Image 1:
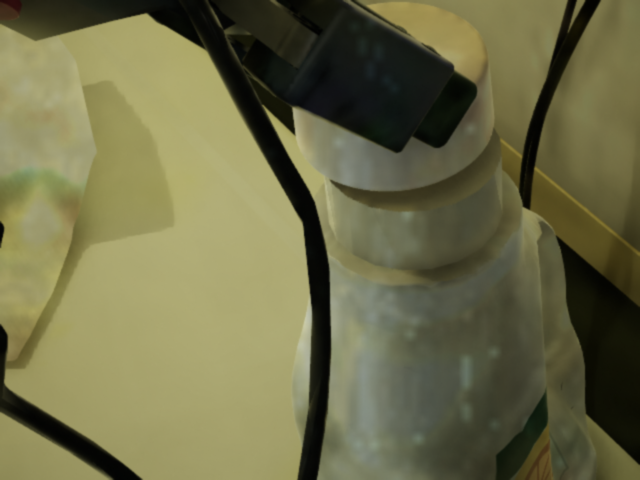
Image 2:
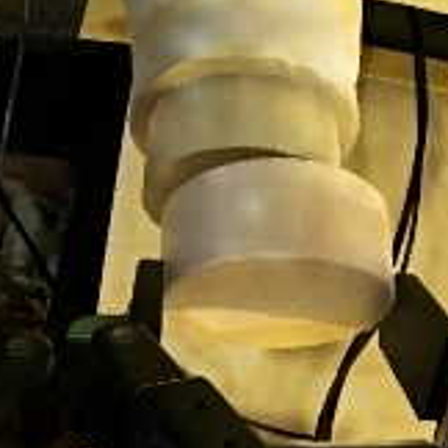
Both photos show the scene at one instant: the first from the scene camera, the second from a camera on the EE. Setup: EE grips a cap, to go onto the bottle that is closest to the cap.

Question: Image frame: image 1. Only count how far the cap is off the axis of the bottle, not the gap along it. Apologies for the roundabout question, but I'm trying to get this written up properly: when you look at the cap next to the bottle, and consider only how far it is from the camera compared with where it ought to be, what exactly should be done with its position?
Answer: Move it closer to the camera
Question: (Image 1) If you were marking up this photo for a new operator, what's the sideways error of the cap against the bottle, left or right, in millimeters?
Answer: Left, 4.5 mm
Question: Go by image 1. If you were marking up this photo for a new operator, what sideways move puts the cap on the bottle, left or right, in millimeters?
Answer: Right, 4.5 mm
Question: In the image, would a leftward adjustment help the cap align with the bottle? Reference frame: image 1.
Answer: No
